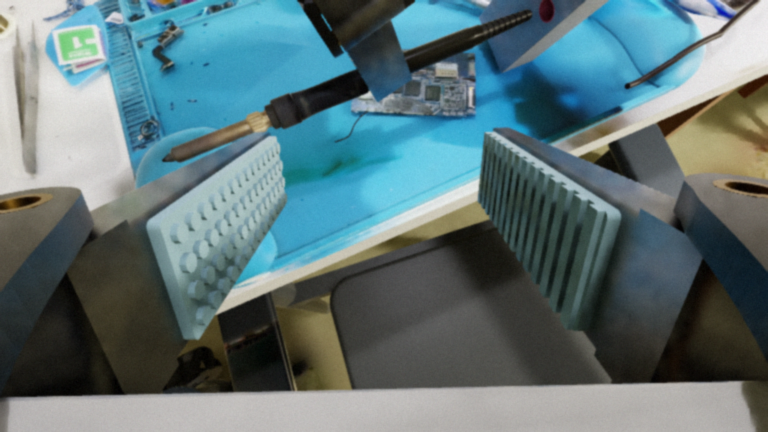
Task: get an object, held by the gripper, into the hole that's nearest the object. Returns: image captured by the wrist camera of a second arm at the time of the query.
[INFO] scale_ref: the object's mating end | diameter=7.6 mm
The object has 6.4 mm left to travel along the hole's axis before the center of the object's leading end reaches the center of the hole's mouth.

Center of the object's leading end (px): (529, 14)
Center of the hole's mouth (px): (546, 10)

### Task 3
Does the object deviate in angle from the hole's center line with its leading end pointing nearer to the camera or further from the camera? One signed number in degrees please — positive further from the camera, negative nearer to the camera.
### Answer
-0.1
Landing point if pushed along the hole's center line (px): (538, 10)

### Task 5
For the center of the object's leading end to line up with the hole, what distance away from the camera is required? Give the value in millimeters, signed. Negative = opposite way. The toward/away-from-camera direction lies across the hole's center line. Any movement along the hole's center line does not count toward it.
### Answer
-7

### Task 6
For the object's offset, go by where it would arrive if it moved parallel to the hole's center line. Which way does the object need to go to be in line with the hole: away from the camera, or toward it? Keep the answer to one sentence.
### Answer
It needs to go toward the camera.

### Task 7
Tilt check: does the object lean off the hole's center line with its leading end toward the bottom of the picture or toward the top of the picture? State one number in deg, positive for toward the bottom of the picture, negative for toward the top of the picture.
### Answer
-0.8
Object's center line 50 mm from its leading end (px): (459, 42)
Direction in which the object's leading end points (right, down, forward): [0.90, -0.42, 0.13]
